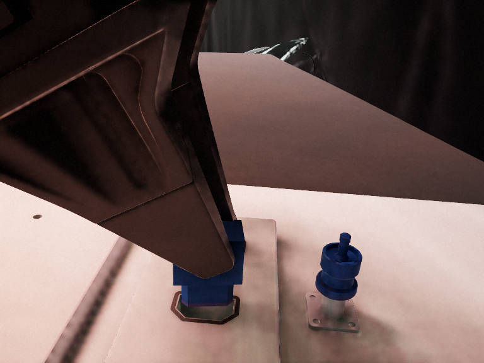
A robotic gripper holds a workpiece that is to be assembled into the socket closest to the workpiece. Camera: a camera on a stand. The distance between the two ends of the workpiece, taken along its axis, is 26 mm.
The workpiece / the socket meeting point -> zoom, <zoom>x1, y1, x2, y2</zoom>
<zoom>150, 240, 270, 360</zoom>
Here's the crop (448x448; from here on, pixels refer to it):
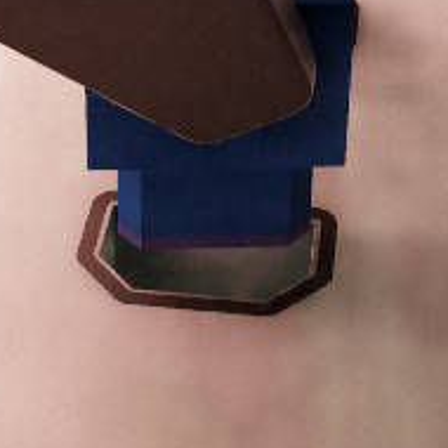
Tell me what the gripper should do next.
It's lined up and straight, so push it straight in.
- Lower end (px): (214, 216)
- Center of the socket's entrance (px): (206, 251)
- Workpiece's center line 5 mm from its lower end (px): (215, 170)
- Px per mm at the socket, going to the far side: 7.9
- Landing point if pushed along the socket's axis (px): (213, 248)
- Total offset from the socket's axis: 0.7 mm
